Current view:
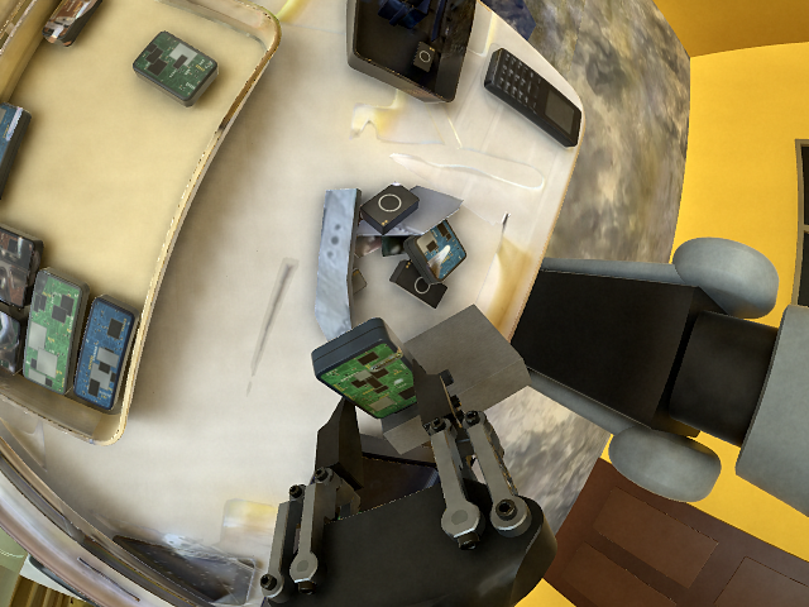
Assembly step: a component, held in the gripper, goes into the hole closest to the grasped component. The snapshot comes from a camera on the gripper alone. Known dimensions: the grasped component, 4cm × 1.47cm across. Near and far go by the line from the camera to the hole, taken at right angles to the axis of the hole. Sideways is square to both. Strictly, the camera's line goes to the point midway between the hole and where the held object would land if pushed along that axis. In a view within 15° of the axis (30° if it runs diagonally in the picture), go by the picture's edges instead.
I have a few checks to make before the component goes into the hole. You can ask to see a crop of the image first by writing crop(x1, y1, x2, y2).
crop(320, 270, 530, 480)
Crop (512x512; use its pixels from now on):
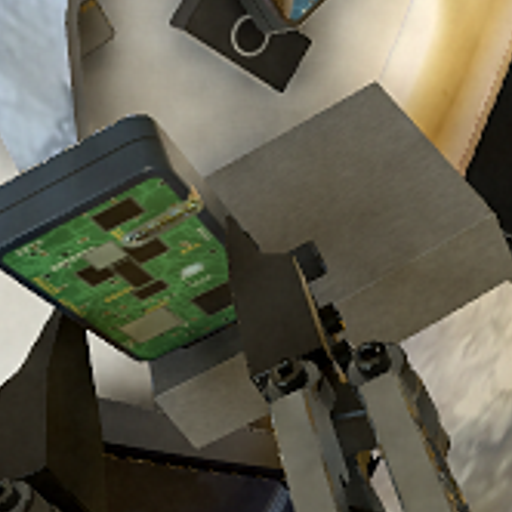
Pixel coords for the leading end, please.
(203, 310)
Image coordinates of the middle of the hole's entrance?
(248, 294)
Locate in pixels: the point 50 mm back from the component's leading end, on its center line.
(112, 229)
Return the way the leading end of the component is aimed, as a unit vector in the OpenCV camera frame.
[0.37, 0.54, 0.76]
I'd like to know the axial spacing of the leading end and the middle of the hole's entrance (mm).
4.0 mm
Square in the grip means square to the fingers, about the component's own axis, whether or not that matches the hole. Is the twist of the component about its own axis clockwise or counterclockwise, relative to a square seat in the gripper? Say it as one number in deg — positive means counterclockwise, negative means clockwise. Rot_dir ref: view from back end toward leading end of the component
1
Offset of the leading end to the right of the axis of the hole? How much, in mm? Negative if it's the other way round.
-11.7
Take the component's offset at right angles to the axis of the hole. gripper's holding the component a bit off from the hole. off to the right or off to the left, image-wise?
to the left
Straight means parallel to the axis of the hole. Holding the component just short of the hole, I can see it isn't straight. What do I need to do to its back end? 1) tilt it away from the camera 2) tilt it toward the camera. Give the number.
1
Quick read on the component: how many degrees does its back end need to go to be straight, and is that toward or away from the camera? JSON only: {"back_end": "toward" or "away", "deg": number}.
{"back_end": "away", "deg": 26}
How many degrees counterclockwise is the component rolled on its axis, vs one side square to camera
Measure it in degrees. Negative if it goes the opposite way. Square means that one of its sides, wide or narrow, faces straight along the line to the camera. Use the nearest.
-25
